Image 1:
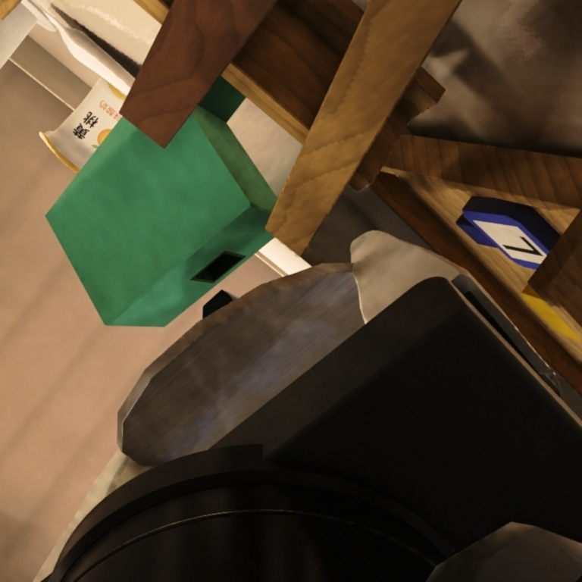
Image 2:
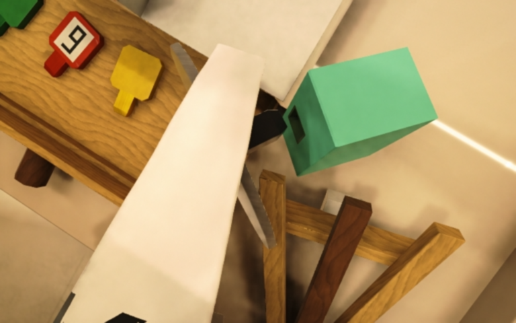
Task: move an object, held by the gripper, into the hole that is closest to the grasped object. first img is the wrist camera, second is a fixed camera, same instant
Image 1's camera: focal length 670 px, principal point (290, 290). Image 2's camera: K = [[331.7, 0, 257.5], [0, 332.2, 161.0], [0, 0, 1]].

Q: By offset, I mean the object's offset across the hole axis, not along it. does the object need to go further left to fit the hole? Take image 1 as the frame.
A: no
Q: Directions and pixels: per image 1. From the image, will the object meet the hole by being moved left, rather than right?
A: No
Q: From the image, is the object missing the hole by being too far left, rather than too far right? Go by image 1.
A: Yes
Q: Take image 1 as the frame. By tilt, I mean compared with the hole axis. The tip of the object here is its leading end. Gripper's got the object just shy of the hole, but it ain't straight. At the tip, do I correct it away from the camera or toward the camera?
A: Toward
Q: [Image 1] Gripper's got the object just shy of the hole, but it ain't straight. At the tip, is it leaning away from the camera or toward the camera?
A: Away
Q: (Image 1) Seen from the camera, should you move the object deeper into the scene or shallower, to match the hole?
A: Shallower
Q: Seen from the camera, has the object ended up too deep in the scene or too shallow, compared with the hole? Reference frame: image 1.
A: Too deep
